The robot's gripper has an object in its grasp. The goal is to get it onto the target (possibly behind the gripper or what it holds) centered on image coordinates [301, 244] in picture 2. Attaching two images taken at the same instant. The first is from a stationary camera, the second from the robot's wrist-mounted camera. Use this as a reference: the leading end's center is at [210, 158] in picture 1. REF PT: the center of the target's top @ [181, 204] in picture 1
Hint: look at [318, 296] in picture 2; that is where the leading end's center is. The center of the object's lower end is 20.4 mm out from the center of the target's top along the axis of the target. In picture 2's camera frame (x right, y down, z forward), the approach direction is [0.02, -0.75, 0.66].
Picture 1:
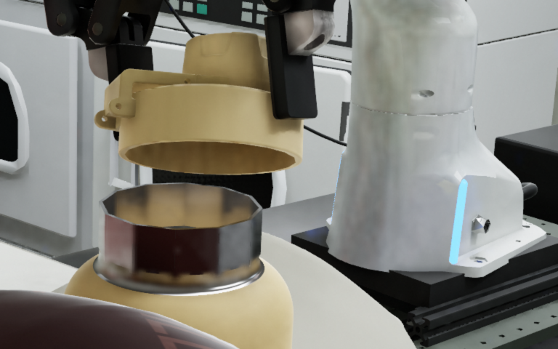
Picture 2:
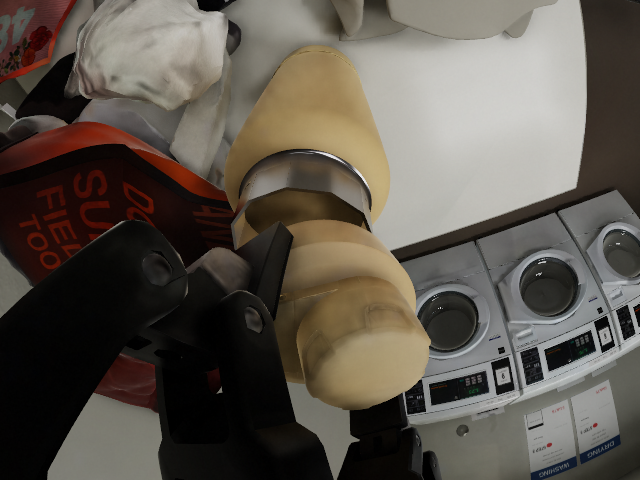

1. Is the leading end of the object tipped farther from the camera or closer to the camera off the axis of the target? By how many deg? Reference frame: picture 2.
Farther, 24 deg
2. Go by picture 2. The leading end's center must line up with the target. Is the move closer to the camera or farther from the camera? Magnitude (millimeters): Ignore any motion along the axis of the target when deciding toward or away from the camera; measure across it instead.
Closer, 9 mm
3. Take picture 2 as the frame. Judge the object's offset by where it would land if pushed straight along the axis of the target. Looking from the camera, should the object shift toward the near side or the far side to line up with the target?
Near side
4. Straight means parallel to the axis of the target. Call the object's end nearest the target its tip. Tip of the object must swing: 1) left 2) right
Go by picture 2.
2
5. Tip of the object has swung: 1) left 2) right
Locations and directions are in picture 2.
1
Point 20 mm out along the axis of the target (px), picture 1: [182, 154]
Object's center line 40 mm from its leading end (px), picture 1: [214, 56]
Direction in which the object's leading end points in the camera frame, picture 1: [-0.03, 0.98, -0.18]
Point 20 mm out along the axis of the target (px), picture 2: [298, 283]
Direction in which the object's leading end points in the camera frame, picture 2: [-0.14, -0.41, 0.90]
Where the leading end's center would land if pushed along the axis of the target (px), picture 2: [319, 258]
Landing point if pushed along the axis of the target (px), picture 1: [208, 210]
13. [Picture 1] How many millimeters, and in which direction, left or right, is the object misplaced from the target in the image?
11 mm, right
